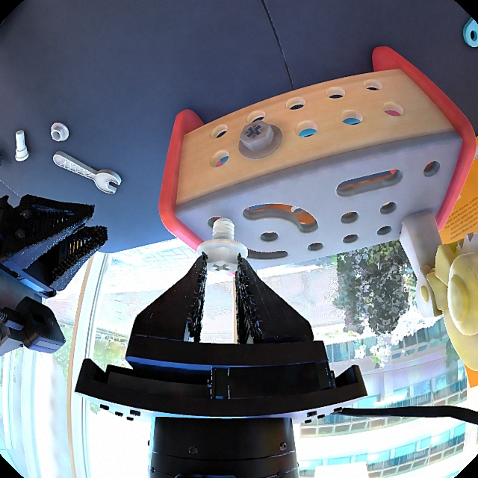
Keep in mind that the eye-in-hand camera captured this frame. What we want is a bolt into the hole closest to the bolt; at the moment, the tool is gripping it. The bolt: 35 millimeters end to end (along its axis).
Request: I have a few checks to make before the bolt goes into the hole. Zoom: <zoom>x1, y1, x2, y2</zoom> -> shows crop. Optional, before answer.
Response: <zoom>170, 190, 280, 300</zoom>
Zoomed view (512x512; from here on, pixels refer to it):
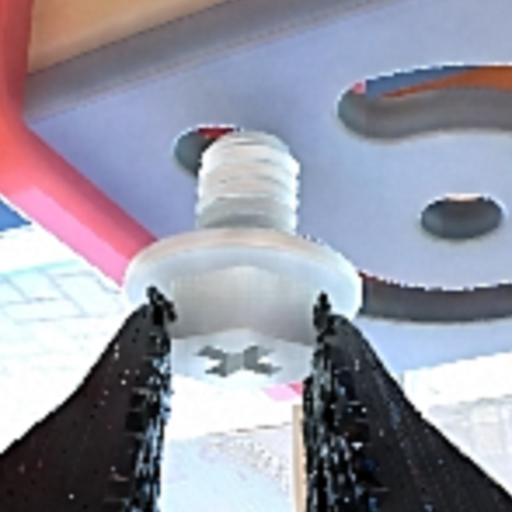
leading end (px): (247, 154)
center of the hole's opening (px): (220, 155)
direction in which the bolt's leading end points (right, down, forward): [0.01, -0.86, 0.51]
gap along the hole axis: 6.8 mm
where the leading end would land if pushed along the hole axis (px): (249, 119)
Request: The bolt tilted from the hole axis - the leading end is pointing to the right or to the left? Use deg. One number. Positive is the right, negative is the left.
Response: 0
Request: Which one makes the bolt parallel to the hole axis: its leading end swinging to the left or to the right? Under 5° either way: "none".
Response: none
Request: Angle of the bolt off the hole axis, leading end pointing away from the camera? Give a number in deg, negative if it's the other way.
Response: -1
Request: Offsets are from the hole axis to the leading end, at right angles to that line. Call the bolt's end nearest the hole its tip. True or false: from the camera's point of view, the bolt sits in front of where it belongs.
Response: True
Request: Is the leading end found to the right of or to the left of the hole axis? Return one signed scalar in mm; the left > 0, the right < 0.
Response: -4.3
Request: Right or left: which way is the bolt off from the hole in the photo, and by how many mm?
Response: Right, 4.3 mm
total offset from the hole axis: 11.4 mm
